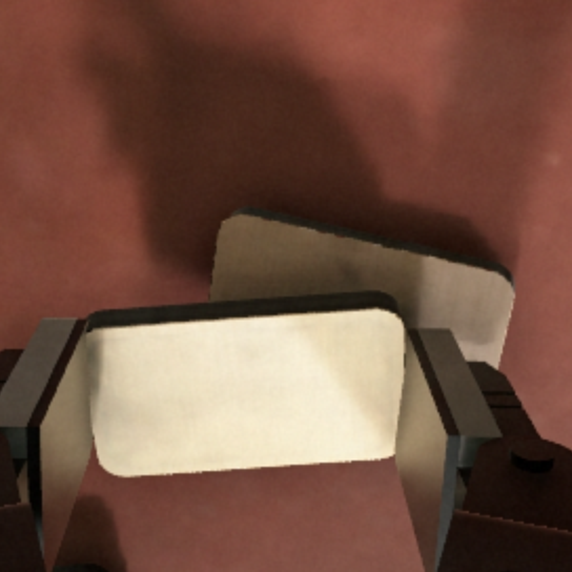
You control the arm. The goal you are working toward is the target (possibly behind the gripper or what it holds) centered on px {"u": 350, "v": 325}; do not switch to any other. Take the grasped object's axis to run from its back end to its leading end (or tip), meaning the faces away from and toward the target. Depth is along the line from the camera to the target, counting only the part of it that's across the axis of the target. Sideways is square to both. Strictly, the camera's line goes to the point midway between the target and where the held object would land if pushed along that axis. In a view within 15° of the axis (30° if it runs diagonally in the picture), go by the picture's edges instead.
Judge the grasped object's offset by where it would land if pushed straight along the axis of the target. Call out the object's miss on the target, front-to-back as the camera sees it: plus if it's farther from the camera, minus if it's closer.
+11 mm

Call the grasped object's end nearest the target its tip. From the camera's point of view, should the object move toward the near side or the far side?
Toward the near side.

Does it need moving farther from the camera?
No.

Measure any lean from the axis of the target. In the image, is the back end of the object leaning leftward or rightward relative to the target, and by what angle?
Rightward, 20°

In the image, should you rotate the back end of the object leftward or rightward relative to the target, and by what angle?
Leftward, 20°

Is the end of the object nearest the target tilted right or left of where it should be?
left

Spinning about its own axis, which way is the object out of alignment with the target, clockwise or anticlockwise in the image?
It's out anticlockwise.

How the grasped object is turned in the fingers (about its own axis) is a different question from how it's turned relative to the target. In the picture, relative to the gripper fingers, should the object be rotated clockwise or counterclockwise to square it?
It should be rotated clockwise.

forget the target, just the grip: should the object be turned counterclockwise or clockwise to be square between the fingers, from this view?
clockwise

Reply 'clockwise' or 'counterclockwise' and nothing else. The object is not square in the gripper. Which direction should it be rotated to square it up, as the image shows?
clockwise

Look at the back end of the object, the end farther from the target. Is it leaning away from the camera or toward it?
Away

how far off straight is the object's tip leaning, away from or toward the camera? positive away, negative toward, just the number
-6°

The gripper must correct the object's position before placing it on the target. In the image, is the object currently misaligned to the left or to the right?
To the left
